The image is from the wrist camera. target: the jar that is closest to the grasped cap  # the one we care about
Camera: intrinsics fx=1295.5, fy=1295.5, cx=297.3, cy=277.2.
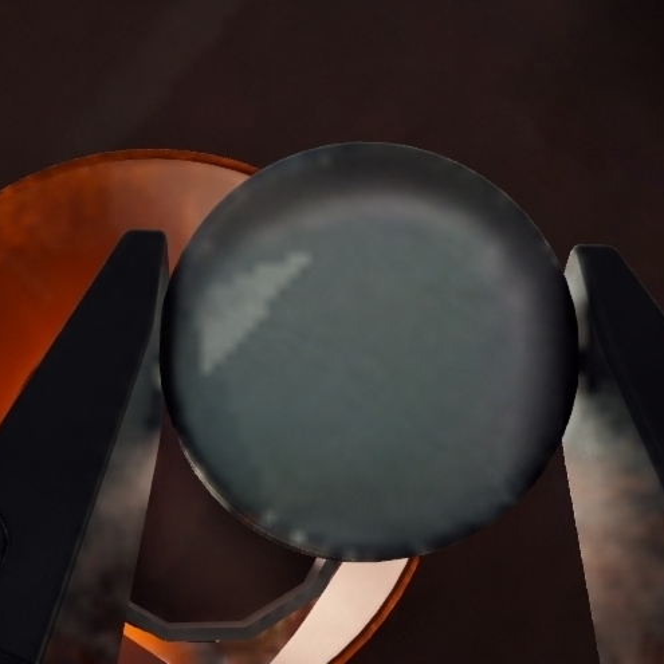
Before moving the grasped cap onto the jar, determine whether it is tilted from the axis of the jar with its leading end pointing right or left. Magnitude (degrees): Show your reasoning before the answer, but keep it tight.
Leading end at (360, 361)
10 mm back along its center line: (368, 347)
If it were straight, that would be at (375, 349)
The difference has a component of 6.5 px left
At about 9.93 px/mm, that's 6.5 / 9.93 = 0.7 mm
Its tail end leans asin(0.7 / 10) = 4° that way, so its leading end points right
=> 4 degrees right

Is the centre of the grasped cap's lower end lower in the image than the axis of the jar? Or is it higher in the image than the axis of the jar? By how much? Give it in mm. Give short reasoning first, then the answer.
Leading end at (360, 361), jar at (206, 481)
Gap along the axis ≈ 12.3 mm
Pushed straight on, it lands at (344, 374)
Its miss has a component of 108.7 px up in the image
Scale that way ≈ 8.74 px/mm
Offset = 108.7 / 8.74 = 12.4 mm
=> 12.4 mm higher
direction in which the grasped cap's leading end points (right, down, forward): [-0.04, 0.20, 0.98]
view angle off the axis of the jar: 3 degrees
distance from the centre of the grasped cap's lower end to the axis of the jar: 20.2 mm
